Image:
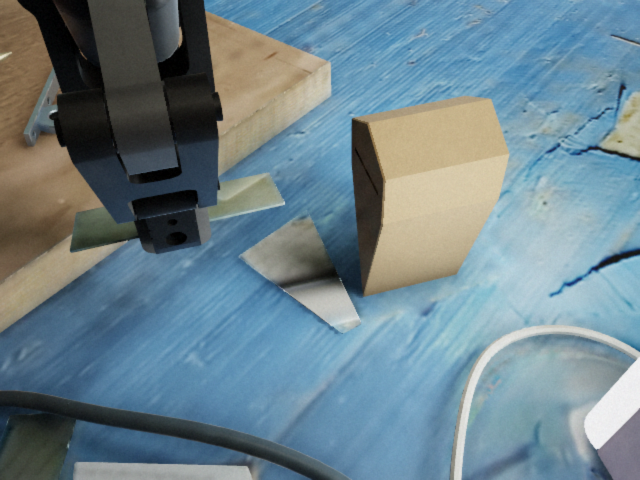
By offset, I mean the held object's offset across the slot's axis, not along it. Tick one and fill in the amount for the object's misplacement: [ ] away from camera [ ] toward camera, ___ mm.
Away from camera, 3.6 mm

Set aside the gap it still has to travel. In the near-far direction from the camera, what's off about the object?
It's too far from the camera.
